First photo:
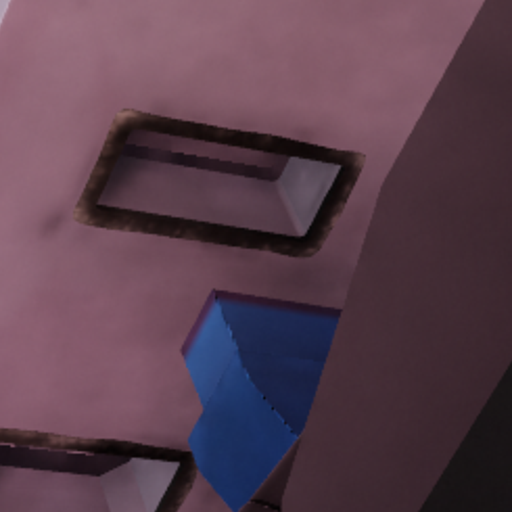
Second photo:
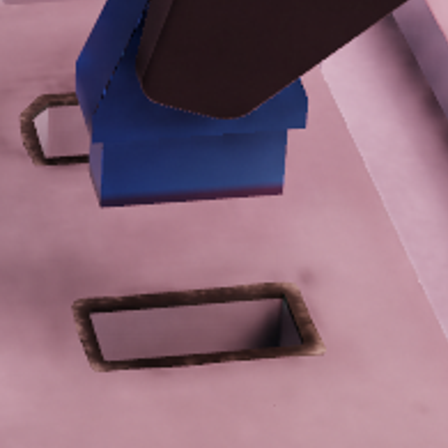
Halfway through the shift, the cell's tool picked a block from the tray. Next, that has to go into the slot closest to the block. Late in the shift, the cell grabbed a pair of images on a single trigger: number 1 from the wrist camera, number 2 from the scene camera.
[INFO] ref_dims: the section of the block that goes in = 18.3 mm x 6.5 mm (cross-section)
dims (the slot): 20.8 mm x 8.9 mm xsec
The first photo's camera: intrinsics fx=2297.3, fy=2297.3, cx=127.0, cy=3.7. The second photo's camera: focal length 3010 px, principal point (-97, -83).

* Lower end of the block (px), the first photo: (296, 335)
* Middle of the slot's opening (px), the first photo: (221, 187)
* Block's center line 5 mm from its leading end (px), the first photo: (316, 378)
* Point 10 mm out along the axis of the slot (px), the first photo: (255, 262)
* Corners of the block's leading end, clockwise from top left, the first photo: (212, 288), (410, 320), (376, 378), (179, 350)
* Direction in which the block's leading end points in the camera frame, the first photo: [-0.25, -0.56, 0.79]
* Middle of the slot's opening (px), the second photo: (195, 326)
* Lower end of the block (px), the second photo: (185, 182)
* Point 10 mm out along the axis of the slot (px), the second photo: (201, 247)
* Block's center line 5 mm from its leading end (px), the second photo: (187, 140)
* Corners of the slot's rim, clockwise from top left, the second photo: (86, 308), (284, 291), (306, 345), (103, 362)
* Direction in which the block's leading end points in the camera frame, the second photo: [0.00, 0.86, 0.50]
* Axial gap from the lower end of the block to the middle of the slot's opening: 17 mm
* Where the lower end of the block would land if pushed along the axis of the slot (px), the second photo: (176, 321)
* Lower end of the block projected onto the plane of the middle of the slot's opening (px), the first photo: (235, 199)
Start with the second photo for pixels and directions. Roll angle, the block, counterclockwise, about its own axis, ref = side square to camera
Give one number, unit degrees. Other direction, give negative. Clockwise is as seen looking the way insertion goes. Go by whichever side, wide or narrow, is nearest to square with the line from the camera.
13.8
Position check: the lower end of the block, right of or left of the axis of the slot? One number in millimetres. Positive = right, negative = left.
-2
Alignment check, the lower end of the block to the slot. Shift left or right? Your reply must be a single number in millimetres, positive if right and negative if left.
2
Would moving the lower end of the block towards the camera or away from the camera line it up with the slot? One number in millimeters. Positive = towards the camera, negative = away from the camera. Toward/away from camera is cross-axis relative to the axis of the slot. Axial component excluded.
1
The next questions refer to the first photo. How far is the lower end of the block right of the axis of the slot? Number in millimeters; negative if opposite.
1
